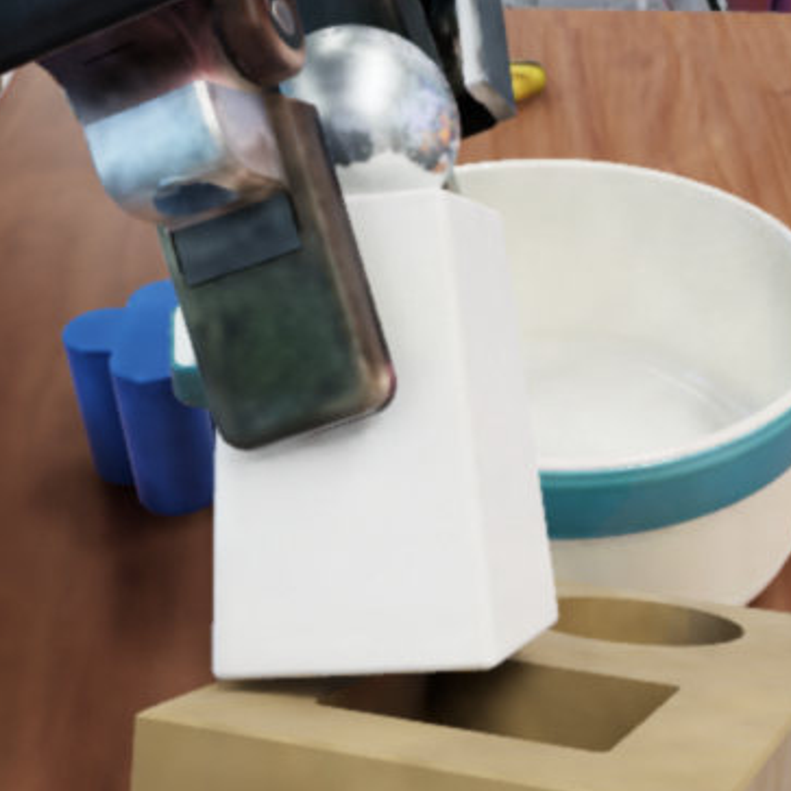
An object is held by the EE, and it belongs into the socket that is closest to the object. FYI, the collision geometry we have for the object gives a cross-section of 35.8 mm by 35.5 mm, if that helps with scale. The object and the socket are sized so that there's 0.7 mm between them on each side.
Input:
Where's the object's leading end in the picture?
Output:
[398, 650]
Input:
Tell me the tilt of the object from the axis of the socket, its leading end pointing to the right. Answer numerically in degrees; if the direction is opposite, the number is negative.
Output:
9
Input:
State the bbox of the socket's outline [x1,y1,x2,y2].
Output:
[308, 647, 684, 754]
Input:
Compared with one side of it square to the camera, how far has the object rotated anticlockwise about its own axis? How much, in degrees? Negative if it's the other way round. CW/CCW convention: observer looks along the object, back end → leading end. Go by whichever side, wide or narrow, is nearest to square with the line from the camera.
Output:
-19
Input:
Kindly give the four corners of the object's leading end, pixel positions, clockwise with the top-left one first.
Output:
[207, 682], [317, 634], [562, 623], [496, 670]
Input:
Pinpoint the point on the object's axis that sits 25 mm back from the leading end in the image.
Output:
[383, 458]
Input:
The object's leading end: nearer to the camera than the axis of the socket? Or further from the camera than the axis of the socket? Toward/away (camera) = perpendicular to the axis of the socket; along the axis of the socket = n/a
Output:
Further
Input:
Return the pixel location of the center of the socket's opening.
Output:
[509, 694]
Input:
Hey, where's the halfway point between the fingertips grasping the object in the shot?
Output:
[379, 422]
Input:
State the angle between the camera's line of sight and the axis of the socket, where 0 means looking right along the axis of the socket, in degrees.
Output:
76
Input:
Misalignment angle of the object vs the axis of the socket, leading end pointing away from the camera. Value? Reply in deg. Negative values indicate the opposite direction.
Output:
-4
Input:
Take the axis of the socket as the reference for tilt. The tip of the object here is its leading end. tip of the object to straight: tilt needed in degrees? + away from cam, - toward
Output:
+4°
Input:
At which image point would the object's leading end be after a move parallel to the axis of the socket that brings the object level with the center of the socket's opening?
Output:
[395, 677]
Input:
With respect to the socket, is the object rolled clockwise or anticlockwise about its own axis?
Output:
Anticlockwise
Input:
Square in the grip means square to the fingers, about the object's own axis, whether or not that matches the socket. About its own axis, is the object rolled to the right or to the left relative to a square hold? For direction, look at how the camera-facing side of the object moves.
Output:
Right
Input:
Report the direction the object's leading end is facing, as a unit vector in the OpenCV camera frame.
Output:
[0.07, 1.00, 0.06]
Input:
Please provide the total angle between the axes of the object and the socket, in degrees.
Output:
10
